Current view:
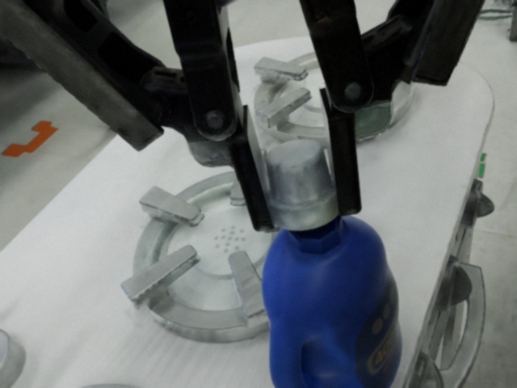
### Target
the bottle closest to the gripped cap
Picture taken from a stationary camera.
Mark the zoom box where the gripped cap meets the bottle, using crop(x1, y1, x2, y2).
crop(250, 150, 400, 300)
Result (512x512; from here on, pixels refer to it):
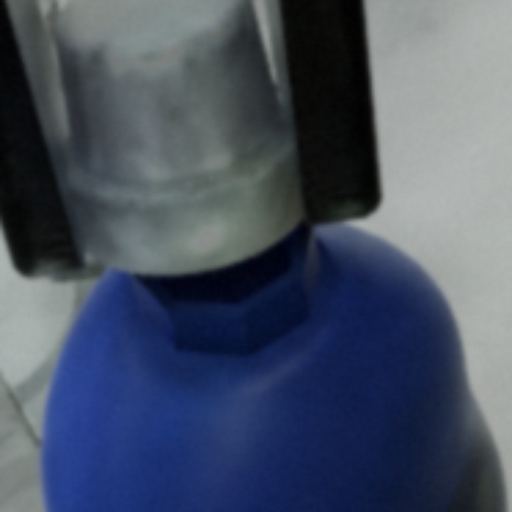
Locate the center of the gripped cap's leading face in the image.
[193, 208]
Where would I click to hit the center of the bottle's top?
[219, 242]
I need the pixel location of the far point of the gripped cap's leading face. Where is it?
[180, 149]
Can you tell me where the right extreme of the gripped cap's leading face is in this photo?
[313, 183]
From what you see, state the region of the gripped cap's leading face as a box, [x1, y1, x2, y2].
[75, 144, 315, 280]
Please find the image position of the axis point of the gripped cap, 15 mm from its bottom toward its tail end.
[165, 80]
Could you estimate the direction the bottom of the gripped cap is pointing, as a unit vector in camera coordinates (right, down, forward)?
[0.23, 0.85, 0.48]
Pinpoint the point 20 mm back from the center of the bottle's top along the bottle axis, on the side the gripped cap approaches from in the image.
[189, 103]
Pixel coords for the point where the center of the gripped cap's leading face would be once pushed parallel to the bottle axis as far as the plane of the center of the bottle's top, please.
[200, 240]
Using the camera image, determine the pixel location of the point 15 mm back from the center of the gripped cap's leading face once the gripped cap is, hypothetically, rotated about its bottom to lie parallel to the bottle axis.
[169, 102]
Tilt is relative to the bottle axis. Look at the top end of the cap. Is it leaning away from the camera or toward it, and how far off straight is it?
Away from the camera, 14 degrees
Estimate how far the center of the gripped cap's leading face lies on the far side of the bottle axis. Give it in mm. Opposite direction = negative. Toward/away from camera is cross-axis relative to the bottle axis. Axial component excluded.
1
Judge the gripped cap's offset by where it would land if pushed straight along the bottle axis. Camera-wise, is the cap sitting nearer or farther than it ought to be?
farther
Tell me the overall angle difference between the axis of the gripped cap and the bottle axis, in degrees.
14 degrees
